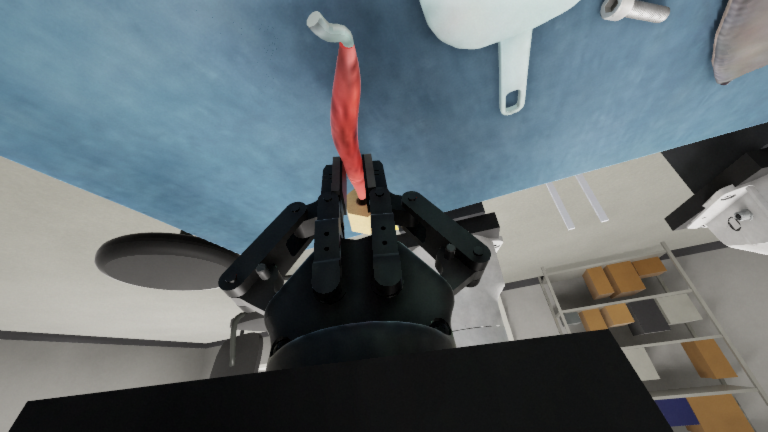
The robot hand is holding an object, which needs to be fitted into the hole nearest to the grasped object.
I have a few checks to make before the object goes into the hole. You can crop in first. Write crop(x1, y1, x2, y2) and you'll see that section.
crop(330, 140, 430, 240)
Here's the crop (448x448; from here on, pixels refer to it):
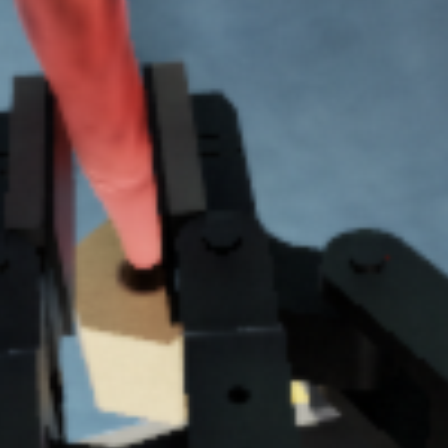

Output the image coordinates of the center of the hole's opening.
(146, 272)

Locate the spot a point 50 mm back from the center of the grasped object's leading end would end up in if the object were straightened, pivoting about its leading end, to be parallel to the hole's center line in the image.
(125, 95)

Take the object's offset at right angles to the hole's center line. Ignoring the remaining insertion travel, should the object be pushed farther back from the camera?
No.

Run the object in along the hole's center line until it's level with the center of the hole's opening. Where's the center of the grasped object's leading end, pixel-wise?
(145, 266)

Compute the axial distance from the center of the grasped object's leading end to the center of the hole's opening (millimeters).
6.1 mm

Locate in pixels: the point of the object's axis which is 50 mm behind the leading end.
(128, 161)

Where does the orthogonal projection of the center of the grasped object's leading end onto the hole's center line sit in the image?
(144, 257)

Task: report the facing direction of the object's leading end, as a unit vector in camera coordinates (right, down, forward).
[-0.02, 0.25, 0.97]

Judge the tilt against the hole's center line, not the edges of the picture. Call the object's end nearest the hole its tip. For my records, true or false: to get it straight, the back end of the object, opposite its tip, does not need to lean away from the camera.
False

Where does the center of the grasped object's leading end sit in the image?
(143, 250)
